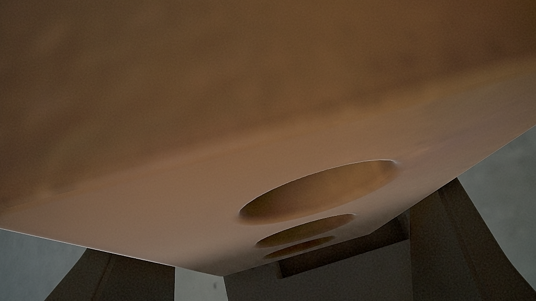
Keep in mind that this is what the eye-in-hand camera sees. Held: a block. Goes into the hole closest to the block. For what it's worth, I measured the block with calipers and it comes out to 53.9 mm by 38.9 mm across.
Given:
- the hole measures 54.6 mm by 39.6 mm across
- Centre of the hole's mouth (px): (327, 209)
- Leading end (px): (280, 201)
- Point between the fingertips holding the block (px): (292, 159)
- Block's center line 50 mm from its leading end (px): (279, 148)
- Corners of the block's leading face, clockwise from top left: (198, 171), (333, 135), (371, 233), (219, 277)
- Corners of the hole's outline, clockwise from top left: (251, 186), (373, 145), (415, 236), (277, 280)
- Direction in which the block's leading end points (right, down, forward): [0.04, 0.38, 0.93]
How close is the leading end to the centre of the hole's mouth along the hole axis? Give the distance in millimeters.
Can't tell exactly when looking along the axis: roughly 13 to 28 mm. A side view would settle it.
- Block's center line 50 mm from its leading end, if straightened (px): (245, 149)
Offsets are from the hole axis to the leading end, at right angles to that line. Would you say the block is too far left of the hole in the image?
Yes
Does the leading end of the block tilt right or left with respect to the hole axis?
Left
